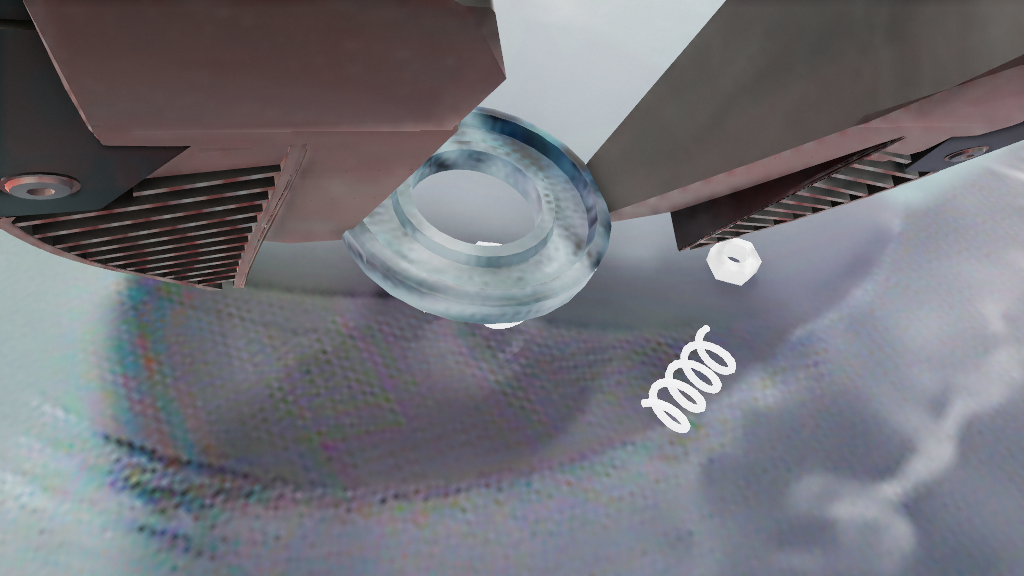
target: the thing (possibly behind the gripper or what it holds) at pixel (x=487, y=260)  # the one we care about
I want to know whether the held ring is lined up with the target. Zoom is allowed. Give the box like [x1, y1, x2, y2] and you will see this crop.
[250, 0, 670, 420]
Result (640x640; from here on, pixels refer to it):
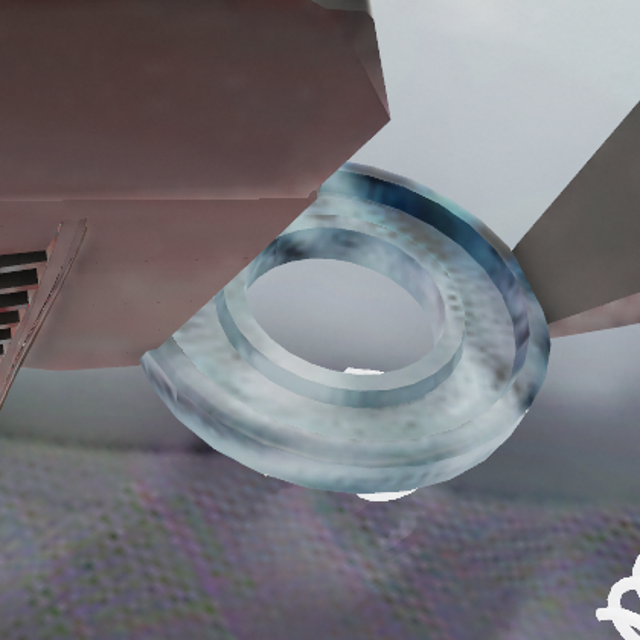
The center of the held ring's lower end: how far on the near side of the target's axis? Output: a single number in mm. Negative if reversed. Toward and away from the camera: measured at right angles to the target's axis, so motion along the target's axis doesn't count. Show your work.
Leading end at (338, 327), target at (361, 396)
Gap along the axis ≈ 7.2 mm
Pushed straight on, it lands at (338, 368)
Its miss has a component of 28.3 px to the far side
Scale that way ≈ 6.39 px/mm
Offset = 28.3 / 6.39 = 4.4 mm
=> -4.4
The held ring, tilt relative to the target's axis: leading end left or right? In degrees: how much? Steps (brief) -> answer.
Leading end at (338, 327)
10 mm back along its center line: (355, 264)
If it were straight, that would be at (338, 264)
The difference has a component of 17.5 px right
At about 9.23 px/mm, that's 17.5 / 9.23 = 1.9 mm
Its rear end leans asin(1.9 / 10) = 11° that way, so its leading end points left
=> Left, 11 degrees
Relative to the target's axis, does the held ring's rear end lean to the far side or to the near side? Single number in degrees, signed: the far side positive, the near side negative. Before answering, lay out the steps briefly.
If it were straight, the held ring would be seen about 43° from end-on
It's seen about 45° from end-on
Its rear end leans 45 - 43 = 2° to the far side, so its leading end points to the near side
=> 2
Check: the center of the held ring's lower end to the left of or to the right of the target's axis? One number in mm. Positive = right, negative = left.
-2.8
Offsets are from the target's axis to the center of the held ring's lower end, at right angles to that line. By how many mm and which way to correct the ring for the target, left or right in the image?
2.8 mm right
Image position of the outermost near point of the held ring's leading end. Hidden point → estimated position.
(336, 494)
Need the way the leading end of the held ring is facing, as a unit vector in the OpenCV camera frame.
[-0.23, 0.61, 0.76]
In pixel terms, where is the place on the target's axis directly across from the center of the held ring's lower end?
(362, 356)
